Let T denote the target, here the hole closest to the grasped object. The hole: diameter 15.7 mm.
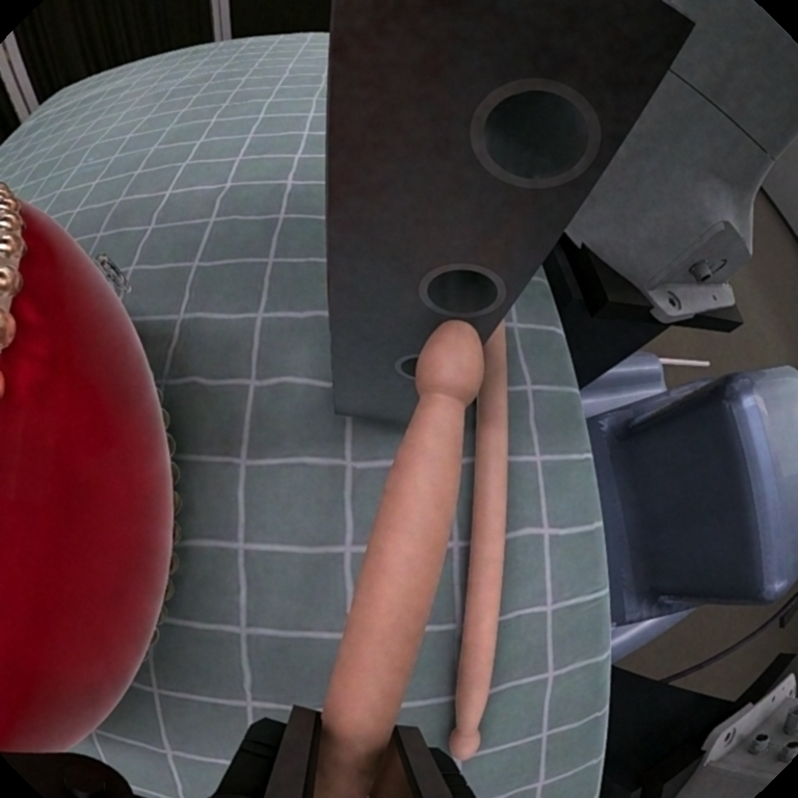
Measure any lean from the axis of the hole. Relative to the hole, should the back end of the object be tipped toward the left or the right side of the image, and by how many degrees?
Toward the right side, 9.3 degrees
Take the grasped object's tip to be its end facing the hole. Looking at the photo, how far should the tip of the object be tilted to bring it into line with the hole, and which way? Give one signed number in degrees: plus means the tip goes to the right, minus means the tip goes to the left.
-9.3°
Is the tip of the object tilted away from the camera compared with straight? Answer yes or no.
no
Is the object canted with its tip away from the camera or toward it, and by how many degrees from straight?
Tip toward the camera, 3.1°
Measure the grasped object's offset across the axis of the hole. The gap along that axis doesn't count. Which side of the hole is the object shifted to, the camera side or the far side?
The far side, 4.3 mm.
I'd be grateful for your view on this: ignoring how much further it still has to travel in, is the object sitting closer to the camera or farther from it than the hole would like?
farther
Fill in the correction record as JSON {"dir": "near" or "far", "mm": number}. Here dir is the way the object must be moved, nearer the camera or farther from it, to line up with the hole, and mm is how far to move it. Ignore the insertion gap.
{"dir": "near", "mm": 4.3}
